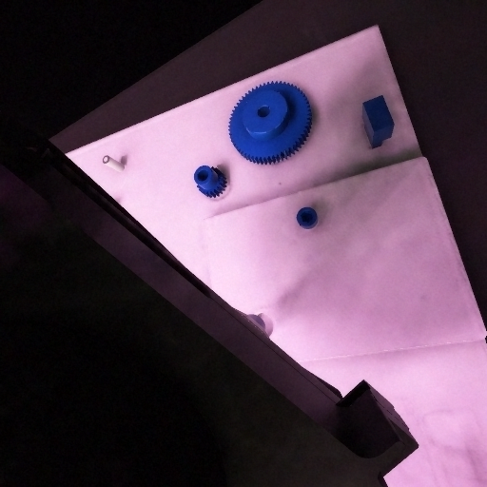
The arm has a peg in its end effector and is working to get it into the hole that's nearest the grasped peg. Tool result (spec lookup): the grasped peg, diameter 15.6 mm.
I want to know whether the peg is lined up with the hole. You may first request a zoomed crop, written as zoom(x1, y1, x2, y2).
zoom(220, 280, 320, 380)
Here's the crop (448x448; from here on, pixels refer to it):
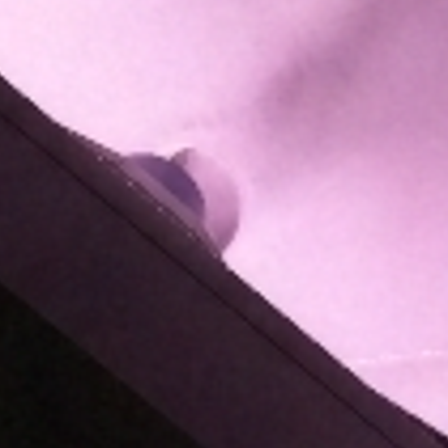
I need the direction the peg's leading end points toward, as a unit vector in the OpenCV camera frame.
[0.20, 0.00, 0.98]
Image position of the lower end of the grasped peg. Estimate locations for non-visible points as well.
x=145, y=213
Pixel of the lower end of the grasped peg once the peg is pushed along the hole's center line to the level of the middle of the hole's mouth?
x=203, y=197
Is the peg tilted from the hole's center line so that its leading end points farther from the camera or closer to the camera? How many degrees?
Can't tell exactly from this view: probably between 17 degrees closer and 16 degrees farther. I'd look again from closer, or from another side.
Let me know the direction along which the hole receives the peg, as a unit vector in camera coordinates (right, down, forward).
[0.33, 0.17, 0.93]
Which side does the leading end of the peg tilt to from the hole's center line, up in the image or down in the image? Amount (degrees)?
Hard to tell from this view: somewhere between 21 degrees up and 11 degrees down. I'd look again from closer, or from another side.
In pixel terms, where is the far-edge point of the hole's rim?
x=129, y=221
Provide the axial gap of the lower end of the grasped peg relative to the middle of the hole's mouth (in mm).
27.4
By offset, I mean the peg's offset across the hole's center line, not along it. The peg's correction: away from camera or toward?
Away from the camera.
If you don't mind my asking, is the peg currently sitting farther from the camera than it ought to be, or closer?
closer
